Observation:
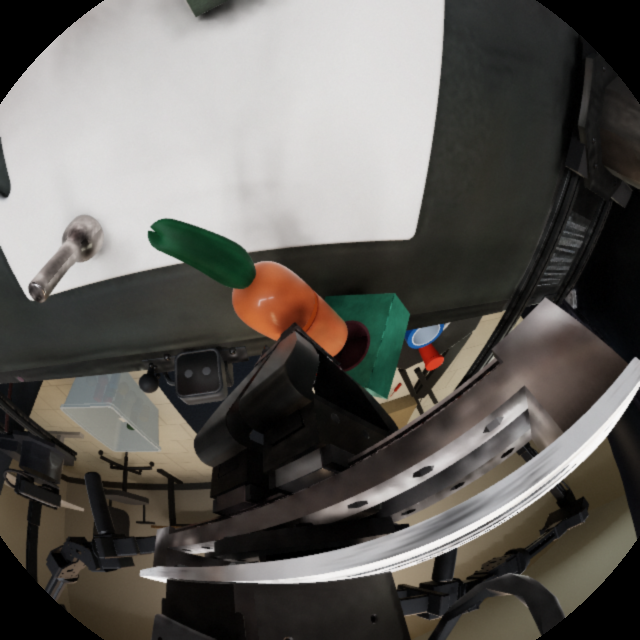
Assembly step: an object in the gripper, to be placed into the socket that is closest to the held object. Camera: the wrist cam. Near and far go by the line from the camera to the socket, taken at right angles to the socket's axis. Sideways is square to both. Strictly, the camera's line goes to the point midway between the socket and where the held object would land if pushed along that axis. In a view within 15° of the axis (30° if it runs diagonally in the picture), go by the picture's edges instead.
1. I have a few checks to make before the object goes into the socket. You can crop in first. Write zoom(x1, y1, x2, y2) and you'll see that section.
zoom(170, 210, 440, 480)
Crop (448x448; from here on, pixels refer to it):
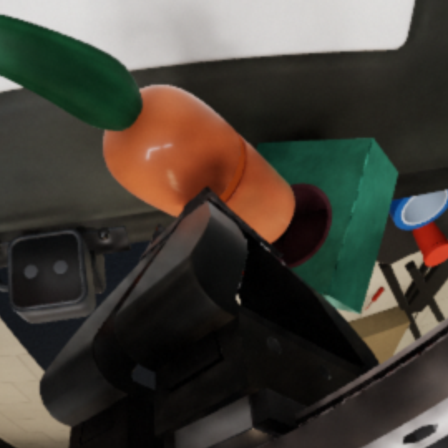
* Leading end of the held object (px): (260, 211)
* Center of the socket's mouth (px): (289, 225)
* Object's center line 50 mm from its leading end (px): (181, 157)
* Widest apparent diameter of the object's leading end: 79 px
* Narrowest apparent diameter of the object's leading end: 61 px
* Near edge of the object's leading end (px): (286, 230)
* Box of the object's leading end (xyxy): [227, 175, 295, 249]
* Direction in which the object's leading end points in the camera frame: [0.56, 0.42, 0.71]
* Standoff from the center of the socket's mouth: 17.8 mm
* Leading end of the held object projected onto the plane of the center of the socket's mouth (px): (282, 227)
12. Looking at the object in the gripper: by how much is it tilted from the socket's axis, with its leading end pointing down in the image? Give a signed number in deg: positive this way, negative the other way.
-1
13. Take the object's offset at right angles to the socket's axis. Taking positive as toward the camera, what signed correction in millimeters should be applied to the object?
+2.3 mm
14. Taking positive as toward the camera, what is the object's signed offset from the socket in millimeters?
-2.3 mm
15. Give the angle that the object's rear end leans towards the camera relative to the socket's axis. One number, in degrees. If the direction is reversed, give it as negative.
5
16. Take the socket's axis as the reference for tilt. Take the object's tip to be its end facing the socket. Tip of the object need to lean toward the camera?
Yes
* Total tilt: 5°
